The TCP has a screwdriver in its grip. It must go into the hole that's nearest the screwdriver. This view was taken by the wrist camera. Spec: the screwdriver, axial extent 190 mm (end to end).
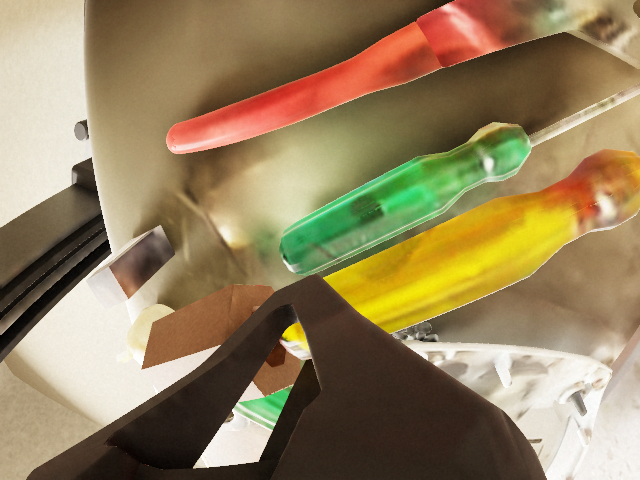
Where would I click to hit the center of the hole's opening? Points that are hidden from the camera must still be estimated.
(268, 336)
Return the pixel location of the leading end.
(285, 331)
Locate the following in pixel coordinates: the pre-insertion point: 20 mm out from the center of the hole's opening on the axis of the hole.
(319, 318)
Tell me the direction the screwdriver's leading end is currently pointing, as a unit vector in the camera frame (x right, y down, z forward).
[-0.84, 0.40, 0.37]
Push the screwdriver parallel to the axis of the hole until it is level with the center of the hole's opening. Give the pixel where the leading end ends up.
(258, 341)
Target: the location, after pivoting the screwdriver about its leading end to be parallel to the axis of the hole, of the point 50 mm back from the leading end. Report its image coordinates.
(446, 268)
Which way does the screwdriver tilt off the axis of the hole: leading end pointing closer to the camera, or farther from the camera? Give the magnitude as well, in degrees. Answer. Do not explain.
Farther, 1 degree
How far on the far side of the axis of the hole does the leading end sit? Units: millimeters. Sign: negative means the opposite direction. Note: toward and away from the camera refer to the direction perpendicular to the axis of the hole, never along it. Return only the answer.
-6.1
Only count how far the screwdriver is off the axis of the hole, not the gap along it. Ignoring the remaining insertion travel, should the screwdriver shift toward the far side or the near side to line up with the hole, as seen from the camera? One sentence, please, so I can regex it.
It should shift toward the far side.
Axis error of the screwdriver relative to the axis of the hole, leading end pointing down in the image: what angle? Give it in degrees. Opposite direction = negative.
0
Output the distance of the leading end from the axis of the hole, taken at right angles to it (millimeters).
6.1 mm
